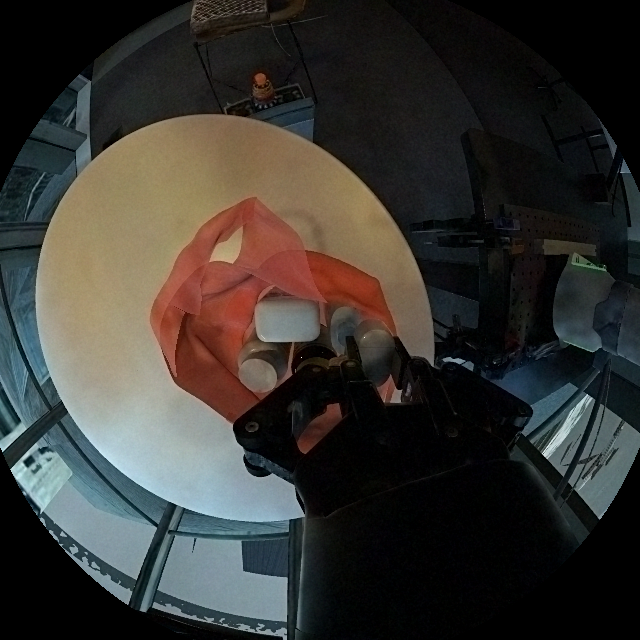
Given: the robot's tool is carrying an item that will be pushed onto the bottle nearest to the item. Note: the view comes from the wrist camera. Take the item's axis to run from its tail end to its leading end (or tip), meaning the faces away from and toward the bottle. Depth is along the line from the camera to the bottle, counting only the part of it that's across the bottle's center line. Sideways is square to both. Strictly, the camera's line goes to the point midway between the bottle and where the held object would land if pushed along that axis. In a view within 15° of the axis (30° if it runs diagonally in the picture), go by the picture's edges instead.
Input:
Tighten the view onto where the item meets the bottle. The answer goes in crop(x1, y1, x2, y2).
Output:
crop(330, 300, 430, 400)
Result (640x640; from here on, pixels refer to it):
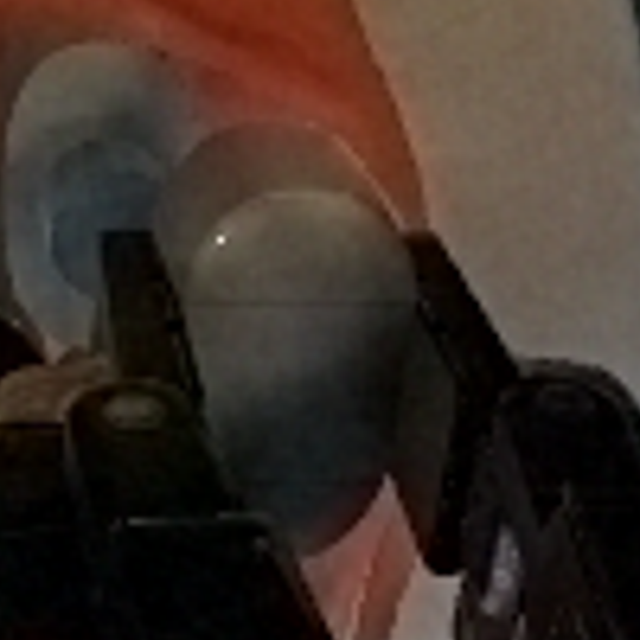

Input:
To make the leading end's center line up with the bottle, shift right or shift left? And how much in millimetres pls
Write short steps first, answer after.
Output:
Leading end at (256, 305), bottle at (120, 238)
Gap along the axis ≈ 24.5 mm
Pushed straight on, it lands at (211, 229)
Its miss has a component of 85.0 px right
Scale that way ≈ 7.73 px/mm
Offset = 85.0 / 7.73 = 11.0 mm
Answer: 11.0 mm left

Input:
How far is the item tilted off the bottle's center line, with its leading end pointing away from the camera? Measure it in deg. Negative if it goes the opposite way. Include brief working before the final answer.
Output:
If it were straight, the item would be seen about 28° from end-on
It's seen about 29° from end-on
Its tail end leans 29 - 28 = 1° away from the camera, so its leading end points towards the camera
Answer: -1

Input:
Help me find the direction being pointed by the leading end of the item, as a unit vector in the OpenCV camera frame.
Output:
[0.03, -0.34, 0.94]

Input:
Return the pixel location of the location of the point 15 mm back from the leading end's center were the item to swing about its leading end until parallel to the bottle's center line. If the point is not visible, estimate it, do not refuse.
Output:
(289, 362)

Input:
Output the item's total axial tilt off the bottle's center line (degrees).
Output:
5
